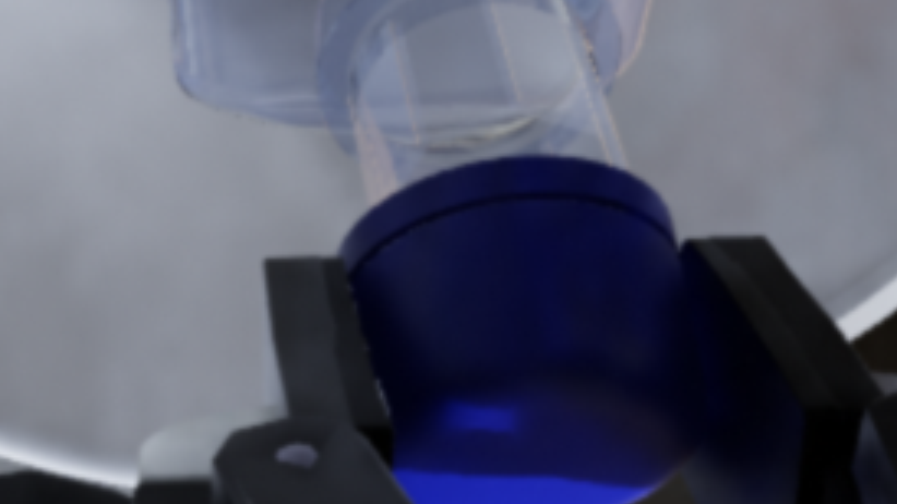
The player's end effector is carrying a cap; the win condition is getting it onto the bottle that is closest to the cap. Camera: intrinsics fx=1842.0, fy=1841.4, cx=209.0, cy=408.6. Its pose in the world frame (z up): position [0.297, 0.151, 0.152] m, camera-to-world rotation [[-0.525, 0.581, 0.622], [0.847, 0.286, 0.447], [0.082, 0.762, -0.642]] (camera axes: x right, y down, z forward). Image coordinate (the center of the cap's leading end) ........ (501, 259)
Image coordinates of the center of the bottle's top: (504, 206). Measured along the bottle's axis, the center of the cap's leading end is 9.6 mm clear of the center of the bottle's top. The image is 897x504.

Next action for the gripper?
Tilt the cap's rear end 4 degrees right and 9 degrees toward the camera, pivoting on its leading end. Move the cap 2 mm right and 3 mm away from the camera. Then guide it straight on.
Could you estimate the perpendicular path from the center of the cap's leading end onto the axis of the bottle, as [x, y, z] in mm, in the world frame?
[0.8, 3.3, 0.0]
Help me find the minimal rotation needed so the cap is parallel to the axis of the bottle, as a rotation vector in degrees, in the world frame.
[4, -9, 0]
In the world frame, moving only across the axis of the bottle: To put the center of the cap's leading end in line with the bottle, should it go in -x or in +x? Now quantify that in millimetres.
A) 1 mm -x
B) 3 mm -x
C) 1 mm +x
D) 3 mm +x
C
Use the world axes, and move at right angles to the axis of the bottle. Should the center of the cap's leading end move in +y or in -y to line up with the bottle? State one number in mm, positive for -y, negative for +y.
-3
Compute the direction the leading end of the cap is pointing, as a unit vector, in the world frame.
[-0.16, -0.07, -0.98]
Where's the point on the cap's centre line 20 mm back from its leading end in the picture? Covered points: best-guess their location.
(532, 446)
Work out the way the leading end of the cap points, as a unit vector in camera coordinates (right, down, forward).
[-0.06, -0.86, 0.50]
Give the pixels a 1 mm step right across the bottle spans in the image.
10.4
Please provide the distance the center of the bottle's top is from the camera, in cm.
18.4 cm
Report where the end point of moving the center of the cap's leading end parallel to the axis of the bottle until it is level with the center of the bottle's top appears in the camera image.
(483, 188)
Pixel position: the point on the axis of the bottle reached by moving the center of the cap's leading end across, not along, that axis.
(523, 276)
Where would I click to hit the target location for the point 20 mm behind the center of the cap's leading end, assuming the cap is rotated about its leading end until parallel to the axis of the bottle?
(544, 423)
